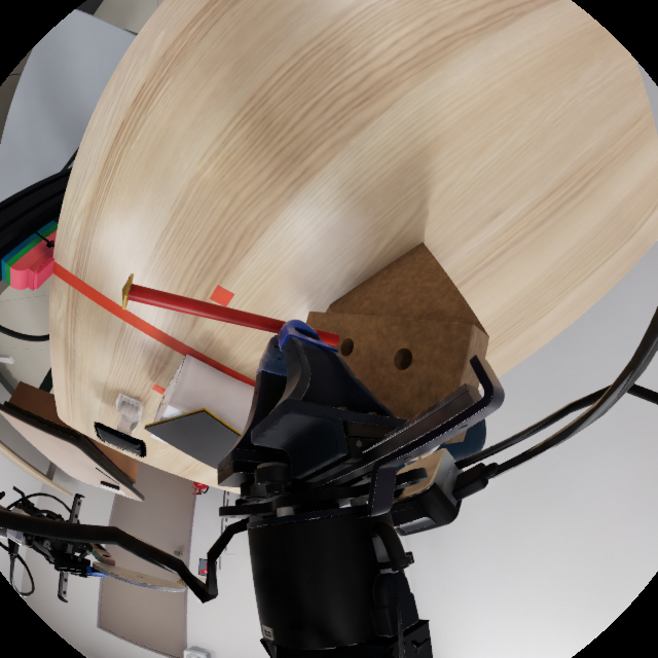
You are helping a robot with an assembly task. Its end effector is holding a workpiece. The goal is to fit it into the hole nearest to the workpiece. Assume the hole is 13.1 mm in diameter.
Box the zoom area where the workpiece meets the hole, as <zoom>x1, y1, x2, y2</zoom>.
<zoom>300, 300, 410, 410</zoom>
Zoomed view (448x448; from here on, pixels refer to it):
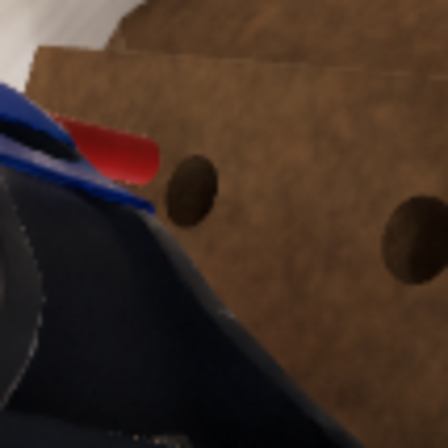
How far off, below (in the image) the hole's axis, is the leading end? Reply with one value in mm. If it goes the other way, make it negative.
-3
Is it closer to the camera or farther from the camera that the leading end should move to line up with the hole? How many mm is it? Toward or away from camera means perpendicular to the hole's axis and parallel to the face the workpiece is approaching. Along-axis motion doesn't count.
farther, 2 mm
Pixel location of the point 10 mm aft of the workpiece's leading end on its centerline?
x=107, y=152
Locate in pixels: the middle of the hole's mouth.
x=190, y=191
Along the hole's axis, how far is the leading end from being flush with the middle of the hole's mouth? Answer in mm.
12 mm
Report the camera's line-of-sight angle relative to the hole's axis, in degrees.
48°
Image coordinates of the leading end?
x=153, y=163
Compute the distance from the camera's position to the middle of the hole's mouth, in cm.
19.9 cm
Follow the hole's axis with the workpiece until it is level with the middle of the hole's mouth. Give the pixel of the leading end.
x=203, y=179
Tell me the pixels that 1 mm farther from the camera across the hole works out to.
3.8
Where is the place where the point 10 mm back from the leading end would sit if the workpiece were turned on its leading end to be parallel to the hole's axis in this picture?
x=107, y=148
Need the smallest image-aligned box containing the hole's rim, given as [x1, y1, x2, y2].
[165, 154, 218, 228]
